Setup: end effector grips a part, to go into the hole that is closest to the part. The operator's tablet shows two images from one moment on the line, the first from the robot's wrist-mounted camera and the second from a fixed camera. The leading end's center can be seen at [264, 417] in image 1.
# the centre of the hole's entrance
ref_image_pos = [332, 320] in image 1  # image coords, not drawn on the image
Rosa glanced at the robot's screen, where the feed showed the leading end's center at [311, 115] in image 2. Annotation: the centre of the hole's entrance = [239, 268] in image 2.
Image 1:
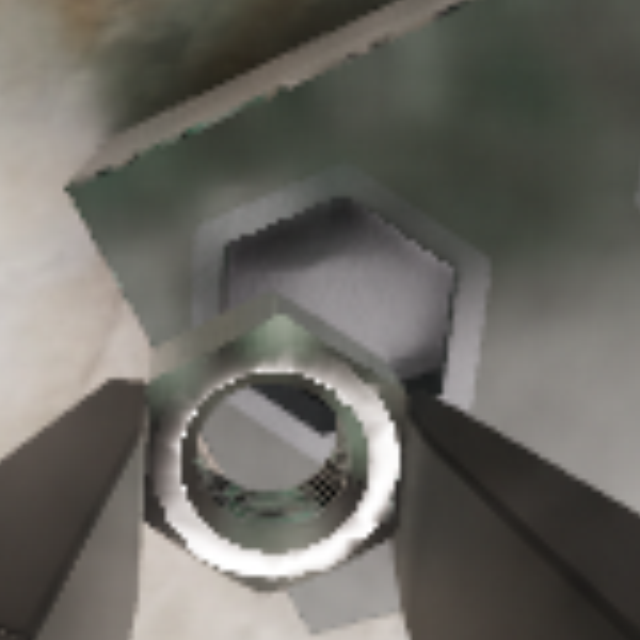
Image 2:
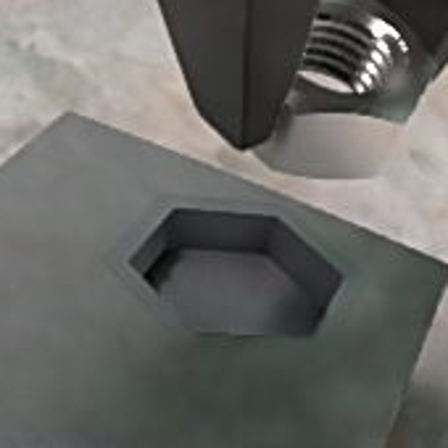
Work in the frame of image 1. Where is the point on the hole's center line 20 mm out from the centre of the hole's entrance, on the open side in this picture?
[321, 400]
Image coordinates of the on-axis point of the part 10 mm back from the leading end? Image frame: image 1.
[272, 453]
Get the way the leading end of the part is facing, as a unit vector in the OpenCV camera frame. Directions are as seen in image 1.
[0.04, -0.16, 0.99]
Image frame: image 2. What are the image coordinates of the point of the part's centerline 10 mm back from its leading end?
[335, 59]
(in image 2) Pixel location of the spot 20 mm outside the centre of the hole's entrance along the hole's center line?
[276, 147]
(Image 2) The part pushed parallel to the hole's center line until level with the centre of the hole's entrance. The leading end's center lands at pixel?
[264, 255]
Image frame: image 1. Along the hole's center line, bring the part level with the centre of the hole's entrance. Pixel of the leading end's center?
[286, 321]
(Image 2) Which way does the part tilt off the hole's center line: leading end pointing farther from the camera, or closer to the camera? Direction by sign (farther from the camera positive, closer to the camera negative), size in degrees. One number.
15
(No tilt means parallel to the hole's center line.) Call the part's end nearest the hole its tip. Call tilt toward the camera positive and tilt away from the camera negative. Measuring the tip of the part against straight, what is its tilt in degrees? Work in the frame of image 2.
-15°
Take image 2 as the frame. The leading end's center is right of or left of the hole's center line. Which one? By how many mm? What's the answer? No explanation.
Right, 3.0 mm
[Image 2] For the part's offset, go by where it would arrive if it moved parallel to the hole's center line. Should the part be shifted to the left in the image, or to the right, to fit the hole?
It should be shifted to the left.
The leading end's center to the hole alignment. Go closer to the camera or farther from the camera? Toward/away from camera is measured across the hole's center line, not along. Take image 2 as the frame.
Closer
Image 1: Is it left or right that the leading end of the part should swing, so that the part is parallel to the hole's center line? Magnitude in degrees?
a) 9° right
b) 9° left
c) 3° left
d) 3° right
a
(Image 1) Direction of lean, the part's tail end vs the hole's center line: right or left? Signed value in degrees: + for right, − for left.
9
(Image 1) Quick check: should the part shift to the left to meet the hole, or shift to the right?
It should shift to the right.
